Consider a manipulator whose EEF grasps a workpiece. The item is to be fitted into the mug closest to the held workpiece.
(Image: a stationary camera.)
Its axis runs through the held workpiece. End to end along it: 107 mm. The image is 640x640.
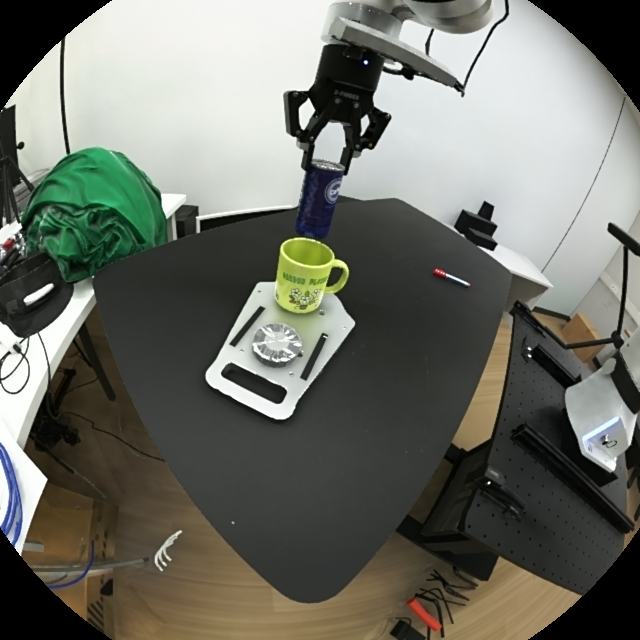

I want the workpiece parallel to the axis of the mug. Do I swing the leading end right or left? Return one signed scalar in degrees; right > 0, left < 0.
-1

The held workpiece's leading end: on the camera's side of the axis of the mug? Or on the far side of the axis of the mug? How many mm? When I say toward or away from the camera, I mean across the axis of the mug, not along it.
Can't tell exactly from this view: probably between 6 mm to the camera's side and 7 mm to the far side. I'd look again from closer, or from another side.

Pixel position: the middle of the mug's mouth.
[307, 251]

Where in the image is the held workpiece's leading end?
[311, 231]

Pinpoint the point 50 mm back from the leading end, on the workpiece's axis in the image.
[318, 201]

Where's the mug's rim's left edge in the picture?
[283, 245]

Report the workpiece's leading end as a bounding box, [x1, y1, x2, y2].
[295, 224, 327, 239]

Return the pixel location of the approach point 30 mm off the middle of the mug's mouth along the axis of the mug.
[311, 234]

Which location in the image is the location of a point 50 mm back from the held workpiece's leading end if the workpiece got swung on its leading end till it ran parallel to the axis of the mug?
[318, 201]

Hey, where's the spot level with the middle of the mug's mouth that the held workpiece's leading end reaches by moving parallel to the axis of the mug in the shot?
[307, 249]
